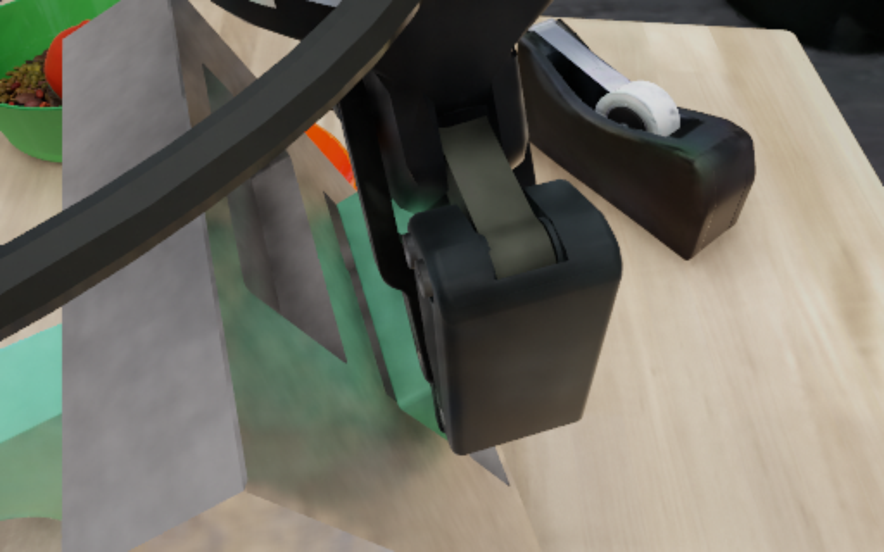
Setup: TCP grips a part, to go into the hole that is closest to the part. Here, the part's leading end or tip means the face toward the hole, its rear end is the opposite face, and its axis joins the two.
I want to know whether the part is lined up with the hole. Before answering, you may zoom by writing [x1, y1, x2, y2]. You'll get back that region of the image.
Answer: [100, 102, 550, 552]
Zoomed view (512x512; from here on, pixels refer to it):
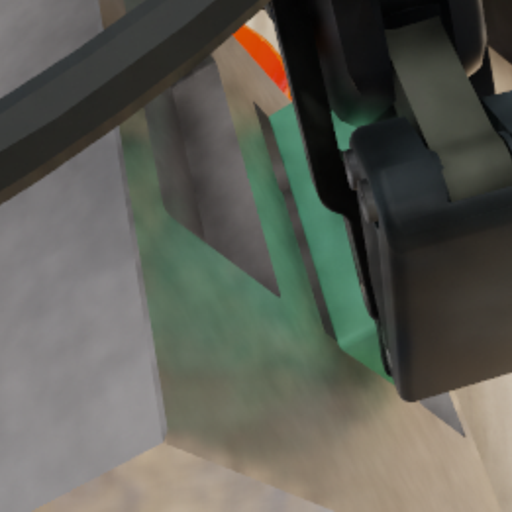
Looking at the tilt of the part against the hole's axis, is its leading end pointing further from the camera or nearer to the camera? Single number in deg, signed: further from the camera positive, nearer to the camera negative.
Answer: 1
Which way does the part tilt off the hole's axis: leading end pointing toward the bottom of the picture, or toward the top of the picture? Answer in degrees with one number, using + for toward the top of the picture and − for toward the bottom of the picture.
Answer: -1
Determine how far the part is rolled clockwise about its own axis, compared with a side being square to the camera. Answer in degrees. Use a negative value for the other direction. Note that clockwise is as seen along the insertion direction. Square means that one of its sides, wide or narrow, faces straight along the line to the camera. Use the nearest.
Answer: 35
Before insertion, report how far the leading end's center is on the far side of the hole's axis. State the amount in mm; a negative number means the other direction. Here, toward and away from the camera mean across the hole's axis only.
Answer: -2.1
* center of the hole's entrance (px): (320, 237)
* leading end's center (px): (333, 251)
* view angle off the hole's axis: 76 degrees
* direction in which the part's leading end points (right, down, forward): [-0.86, 0.48, 0.18]
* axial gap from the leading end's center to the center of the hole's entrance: 1.8 mm
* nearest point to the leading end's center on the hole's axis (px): (326, 234)
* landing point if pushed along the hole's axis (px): (327, 254)
